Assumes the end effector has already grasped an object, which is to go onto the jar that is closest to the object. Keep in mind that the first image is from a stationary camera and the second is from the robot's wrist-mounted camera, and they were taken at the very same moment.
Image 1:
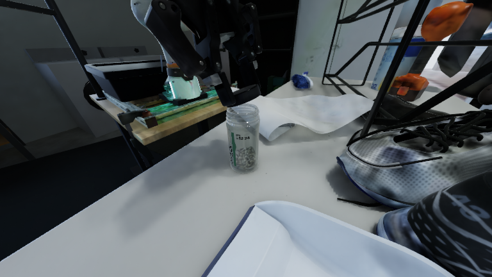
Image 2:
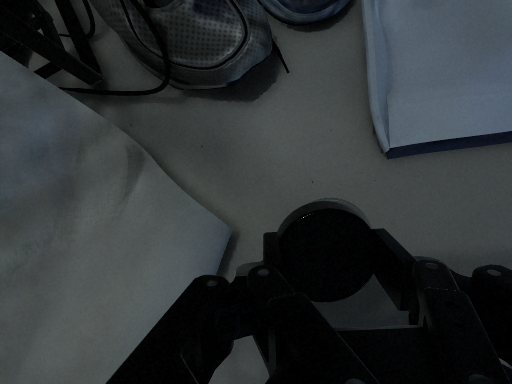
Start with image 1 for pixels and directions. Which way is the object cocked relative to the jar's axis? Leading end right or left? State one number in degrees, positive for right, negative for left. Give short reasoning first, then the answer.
Leading end at (243, 100)
10 mm back along its center line: (240, 93)
If it were straight, that would be at (243, 92)
The difference has a component of 2.4 px left
At about 0.75 px/mm, that's 2.4 / 0.75 = 3.2 mm
Its rear end leans asin(3.2 / 10) = 19° that way, so its leading end points right
Answer: +19
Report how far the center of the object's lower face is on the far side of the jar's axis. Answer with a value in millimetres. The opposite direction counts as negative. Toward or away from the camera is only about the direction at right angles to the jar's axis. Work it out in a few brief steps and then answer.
Leading end at (243, 100), jar at (242, 108)
Gap along the axis ≈ 8.8 mm
Pushed straight on, it lands at (243, 106)
Its miss has a component of 1.7 px farther from the camera
Scale that way ≈ 0.26 px/mm
Offset = 1.7 / 0.26 = 6.5 mm
Answer: +6.5
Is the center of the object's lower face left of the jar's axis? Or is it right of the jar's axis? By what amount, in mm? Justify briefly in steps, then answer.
Leading end at (243, 100), jar at (242, 108)
Gap along the axis ≈ 8.8 mm
Pushed straight on, it lands at (243, 106)
Its miss has a component of 1.4 px right
Scale that way ≈ 0.73 px/mm
Offset = 1.4 / 0.73 = 1.9 mm
Answer: 1.9 mm right
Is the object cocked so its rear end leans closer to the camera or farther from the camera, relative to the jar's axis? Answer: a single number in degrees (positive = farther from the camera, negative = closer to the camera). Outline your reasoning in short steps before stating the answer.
If it were straight, the object would be seen about 72° from end-on
It's seen about 81° from end-on
Its rear end leans 81 - 72 = 9° farther from the camera, so its leading end points closer to the camera
Answer: +9
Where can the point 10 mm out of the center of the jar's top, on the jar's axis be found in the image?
(242, 100)
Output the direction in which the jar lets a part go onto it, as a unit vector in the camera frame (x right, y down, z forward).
[0.02, 0.85, 0.53]
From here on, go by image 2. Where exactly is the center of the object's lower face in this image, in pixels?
(321, 246)
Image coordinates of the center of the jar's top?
(332, 239)
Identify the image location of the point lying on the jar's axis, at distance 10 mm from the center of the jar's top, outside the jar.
(334, 240)
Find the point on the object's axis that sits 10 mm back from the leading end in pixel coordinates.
(325, 255)
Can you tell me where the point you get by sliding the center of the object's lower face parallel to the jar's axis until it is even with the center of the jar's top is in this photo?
(320, 245)
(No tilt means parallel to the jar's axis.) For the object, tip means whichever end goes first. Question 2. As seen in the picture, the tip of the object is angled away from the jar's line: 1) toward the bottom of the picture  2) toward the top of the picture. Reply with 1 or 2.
2
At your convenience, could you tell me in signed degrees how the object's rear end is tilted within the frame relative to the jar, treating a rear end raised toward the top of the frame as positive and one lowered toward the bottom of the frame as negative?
-19°
